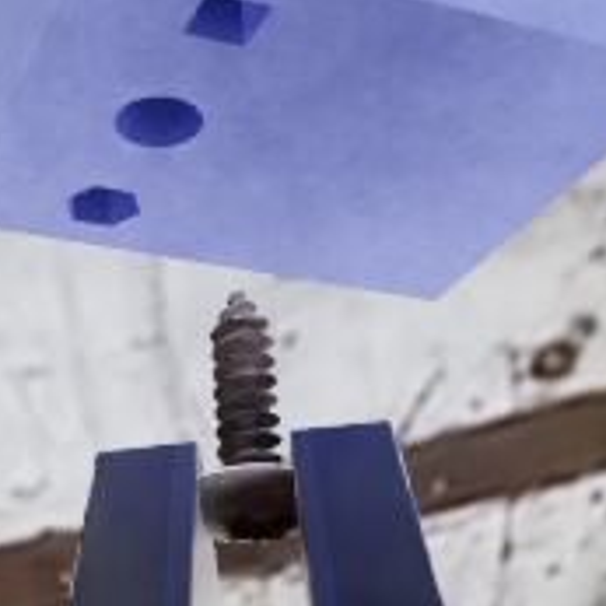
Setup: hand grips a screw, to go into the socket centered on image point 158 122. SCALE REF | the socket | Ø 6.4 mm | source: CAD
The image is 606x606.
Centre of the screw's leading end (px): (237,294)
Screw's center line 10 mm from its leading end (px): (246,431)
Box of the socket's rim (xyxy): [114, 96, 203, 147]
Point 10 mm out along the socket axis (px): (163,243)
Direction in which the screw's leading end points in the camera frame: [-0.06, -0.92, 0.38]
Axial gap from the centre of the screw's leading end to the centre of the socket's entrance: 1.5 cm
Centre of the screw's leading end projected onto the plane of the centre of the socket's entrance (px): (226,104)
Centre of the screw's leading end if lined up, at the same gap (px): (166,311)
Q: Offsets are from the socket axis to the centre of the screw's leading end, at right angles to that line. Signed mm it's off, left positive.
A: -5 mm
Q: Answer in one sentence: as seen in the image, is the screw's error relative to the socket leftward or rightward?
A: Its error is rightward.
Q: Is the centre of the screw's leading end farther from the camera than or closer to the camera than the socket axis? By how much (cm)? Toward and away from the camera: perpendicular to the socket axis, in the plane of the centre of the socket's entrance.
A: 0.2 cm closer
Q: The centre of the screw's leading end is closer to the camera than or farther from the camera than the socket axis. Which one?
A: Closer
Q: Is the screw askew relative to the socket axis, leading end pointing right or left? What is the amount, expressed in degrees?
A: 0°
